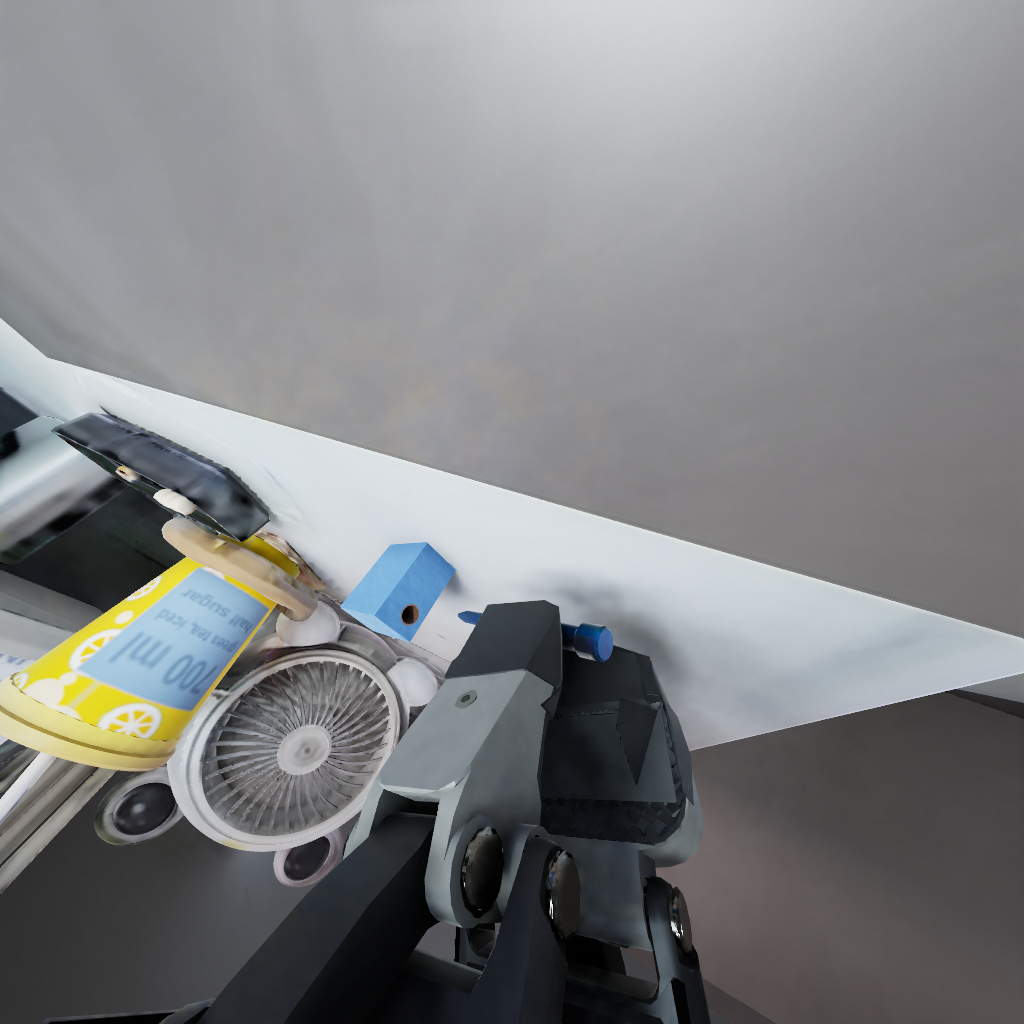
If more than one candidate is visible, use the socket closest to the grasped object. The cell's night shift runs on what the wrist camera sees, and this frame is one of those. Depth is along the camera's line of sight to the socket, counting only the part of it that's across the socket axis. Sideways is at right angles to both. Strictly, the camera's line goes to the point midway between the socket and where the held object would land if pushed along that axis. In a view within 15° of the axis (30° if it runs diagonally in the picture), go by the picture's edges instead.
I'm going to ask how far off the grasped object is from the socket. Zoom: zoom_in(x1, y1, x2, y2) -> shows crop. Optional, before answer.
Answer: zoom_in(380, 530, 510, 660)
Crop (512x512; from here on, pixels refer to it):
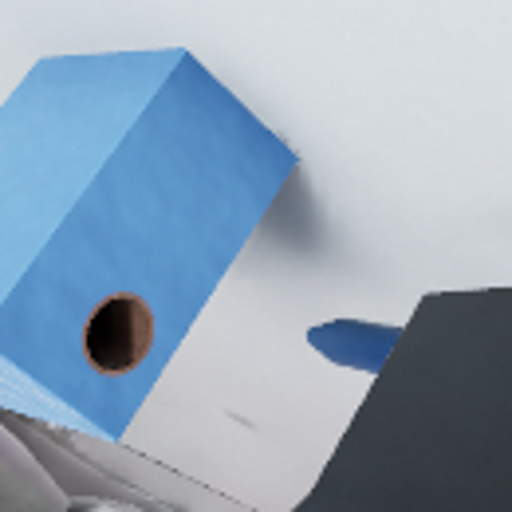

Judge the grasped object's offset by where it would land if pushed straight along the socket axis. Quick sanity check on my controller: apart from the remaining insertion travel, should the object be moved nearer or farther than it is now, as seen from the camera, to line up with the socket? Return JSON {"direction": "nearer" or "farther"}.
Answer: {"direction": "nearer"}

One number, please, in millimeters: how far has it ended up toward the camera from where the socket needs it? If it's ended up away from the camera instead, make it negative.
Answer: -1.5 mm

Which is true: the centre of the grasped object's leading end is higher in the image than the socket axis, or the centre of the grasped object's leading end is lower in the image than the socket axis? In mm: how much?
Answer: 3.1 mm higher

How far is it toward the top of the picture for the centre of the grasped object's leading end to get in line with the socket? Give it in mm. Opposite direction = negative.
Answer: -3.1
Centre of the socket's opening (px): (118, 333)
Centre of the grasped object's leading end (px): (313, 335)
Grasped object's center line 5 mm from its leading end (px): (349, 342)
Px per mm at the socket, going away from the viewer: 8.7
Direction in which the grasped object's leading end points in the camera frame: [-0.72, 0.08, 0.69]
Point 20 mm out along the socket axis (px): (232, 357)
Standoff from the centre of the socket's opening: 28.9 mm
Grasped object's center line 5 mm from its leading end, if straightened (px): (349, 341)
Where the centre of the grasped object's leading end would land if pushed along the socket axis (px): (140, 305)
